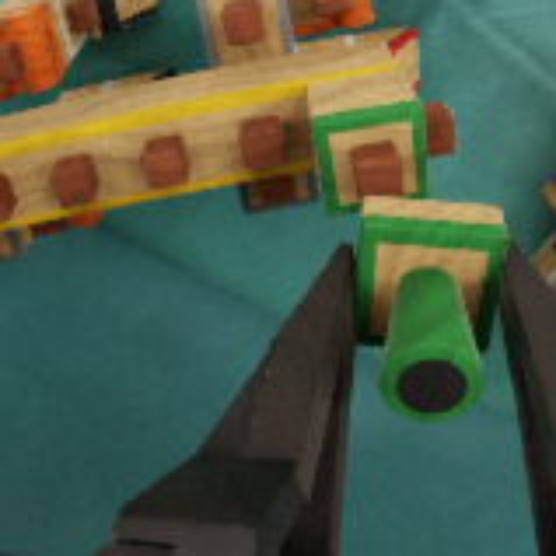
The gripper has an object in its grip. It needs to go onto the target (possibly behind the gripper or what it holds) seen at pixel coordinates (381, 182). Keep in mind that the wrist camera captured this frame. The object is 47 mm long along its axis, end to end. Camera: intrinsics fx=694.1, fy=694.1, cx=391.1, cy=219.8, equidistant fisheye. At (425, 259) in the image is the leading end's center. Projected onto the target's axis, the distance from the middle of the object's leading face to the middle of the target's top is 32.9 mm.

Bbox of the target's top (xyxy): [355, 158, 405, 206]
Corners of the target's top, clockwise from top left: (355, 166), (401, 158), (405, 198), (360, 206)
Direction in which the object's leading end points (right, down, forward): [0.02, -0.44, 0.90]
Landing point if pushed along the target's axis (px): (398, 190)
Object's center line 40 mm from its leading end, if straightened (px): (471, 377)

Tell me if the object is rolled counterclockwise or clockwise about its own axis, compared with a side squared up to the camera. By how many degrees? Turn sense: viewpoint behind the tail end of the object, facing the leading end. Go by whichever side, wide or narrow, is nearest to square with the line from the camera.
Clockwise, 9 deg

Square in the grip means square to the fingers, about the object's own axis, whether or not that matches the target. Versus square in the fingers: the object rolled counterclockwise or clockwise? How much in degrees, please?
Clockwise, 9 deg

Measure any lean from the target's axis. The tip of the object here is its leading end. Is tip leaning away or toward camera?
away

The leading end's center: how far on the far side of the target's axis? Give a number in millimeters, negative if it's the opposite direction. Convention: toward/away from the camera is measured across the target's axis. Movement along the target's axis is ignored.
4.4

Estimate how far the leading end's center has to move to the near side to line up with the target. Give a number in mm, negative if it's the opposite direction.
4.4

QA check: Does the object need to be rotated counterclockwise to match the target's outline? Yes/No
Yes

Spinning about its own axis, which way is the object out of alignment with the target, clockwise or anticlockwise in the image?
It's out clockwise.

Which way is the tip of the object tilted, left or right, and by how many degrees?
Right, 9 degrees

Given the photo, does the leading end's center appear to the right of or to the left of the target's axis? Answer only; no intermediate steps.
Right
